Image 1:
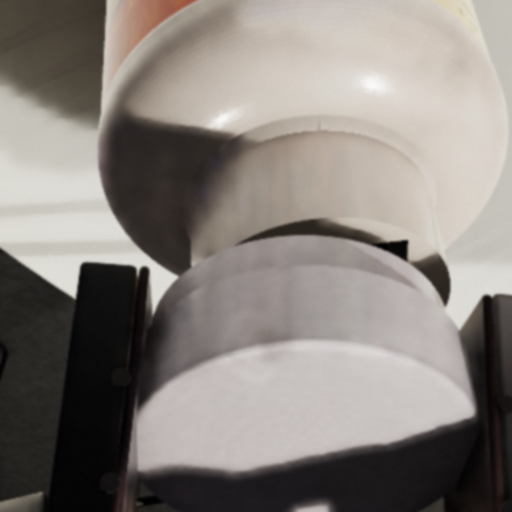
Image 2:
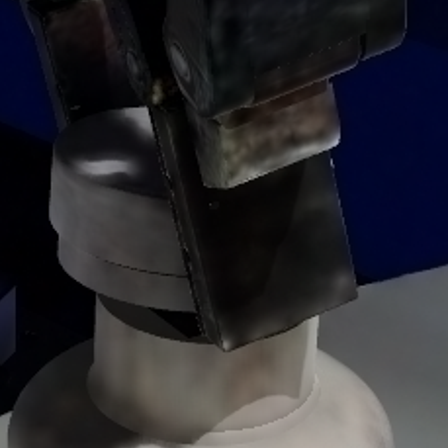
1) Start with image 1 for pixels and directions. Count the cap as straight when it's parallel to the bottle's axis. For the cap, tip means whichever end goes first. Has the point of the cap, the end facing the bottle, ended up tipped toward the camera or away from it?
Away from it
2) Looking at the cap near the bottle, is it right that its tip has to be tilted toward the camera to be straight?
Yes
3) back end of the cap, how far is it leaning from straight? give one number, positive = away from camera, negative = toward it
-4°
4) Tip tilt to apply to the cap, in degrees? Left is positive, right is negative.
+3°
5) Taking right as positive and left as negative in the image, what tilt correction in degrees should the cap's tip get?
-3°
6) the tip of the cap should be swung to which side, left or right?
left
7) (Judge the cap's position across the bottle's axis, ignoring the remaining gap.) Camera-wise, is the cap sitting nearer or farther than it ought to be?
farther
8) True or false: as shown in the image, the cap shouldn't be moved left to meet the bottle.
True
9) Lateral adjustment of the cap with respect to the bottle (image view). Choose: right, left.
Right
